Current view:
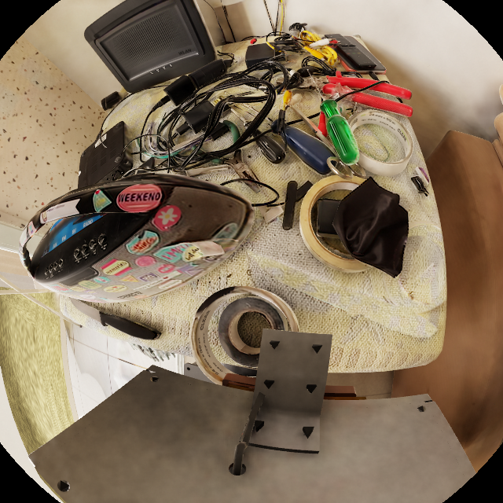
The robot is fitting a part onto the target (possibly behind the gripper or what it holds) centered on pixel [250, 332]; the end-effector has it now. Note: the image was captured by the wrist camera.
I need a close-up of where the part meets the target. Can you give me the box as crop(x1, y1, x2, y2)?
crop(170, 240, 320, 390)
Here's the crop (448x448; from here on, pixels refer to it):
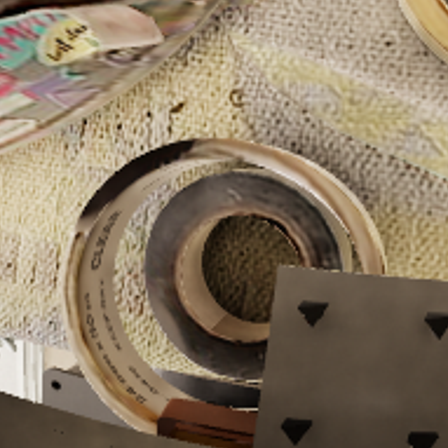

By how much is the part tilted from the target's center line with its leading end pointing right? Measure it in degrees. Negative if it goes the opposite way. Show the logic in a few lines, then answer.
Leading end at (236, 285)
20 mm back along its center line: (220, 294)
If it were straight, that would be at (219, 298)
The difference has a component of 1.3 px right
At about 3.42 px/mm, that's 1.3 / 3.42 = 0.4 mm
Its tail end leans asin(0.4 / 20) = 1° that way, so its leading end points left
Final answer: -1

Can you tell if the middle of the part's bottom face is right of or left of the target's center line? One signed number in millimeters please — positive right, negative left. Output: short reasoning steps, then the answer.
Leading end at (236, 285), target at (240, 278)
Gap along the axis ≈ 8.2 mm
Pushed straight on, it lands at (242, 280)
Its miss has a component of 1.6 px right
Scale that way ≈ 3.0 px/mm
Offset = 1.6 / 3.0 = 0.5 mm
Final answer: 0.5

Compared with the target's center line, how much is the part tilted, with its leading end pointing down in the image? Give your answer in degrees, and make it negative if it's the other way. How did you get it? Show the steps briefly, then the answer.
Leading end at (236, 285)
20 mm back along its center line: (220, 294)
If it were straight, that would be at (219, 298)
The difference has a component of 3.3 px up in the image
At about 3.37 px/mm, that's 3.3 / 3.37 = 1.0 mm
Its tail end leans asin(1.0 / 20) = 3° that way, so its leading end points down in the image
Final answer: 3

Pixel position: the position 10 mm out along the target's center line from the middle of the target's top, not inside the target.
(233, 283)

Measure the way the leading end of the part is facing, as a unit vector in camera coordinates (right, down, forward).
[0.21, 0.24, 0.95]

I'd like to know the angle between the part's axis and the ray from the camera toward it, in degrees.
15
